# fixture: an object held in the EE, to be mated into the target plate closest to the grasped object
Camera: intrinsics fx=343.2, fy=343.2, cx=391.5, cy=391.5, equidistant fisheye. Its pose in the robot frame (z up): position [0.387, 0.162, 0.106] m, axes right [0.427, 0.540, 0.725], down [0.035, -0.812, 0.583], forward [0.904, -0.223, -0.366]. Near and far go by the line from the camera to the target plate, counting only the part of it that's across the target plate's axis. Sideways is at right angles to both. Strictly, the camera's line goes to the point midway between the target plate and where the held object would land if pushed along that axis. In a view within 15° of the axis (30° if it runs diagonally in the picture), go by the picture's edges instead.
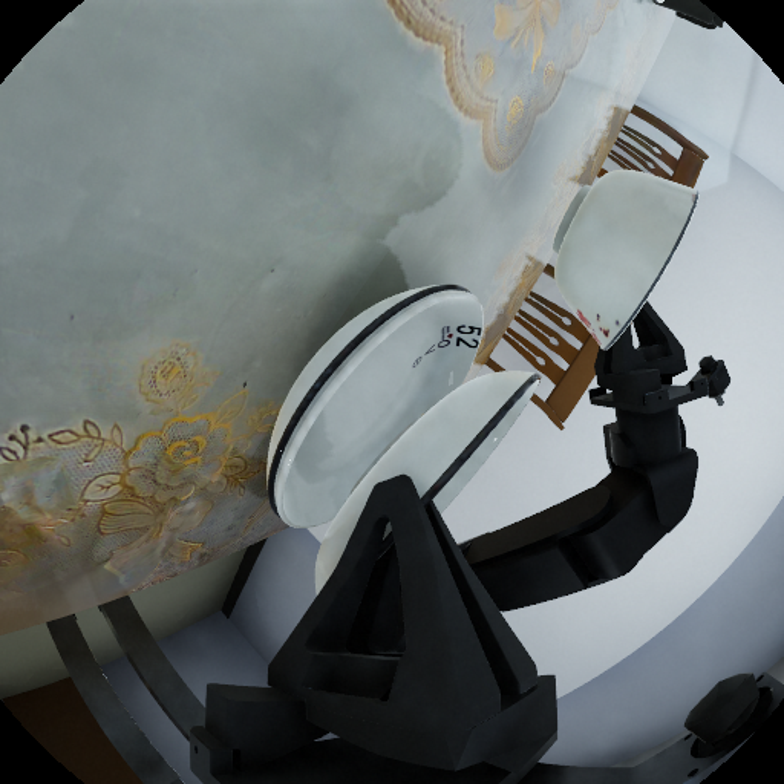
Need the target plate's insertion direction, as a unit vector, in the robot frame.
[0.00, 0.00, -1.00]

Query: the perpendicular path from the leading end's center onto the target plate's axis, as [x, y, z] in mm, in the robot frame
[10.5, 17.4, 0.0]

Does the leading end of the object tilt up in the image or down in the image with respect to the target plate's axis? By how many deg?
0°

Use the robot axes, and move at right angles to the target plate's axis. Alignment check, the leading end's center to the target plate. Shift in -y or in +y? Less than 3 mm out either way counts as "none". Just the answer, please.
+y

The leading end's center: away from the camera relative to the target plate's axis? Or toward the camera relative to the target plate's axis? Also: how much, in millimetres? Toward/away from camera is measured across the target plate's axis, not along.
Hard to tell from this view: somewhere between 7.0 mm toward and 6.0 mm away. I'd look again from closer, or from another side.

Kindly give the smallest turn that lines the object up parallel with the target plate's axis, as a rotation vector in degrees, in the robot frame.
[0, 0, 0]

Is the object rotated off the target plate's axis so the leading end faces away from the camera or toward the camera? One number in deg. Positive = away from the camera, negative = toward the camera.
0
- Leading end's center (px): [397, 465]
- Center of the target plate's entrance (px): [397, 422]
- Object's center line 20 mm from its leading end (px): [422, 487]
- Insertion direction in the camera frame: [-0.73, -0.58, 0.37]
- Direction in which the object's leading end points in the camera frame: [-0.72, -0.59, 0.36]
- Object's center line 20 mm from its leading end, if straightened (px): [422, 487]
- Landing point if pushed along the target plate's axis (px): [375, 446]
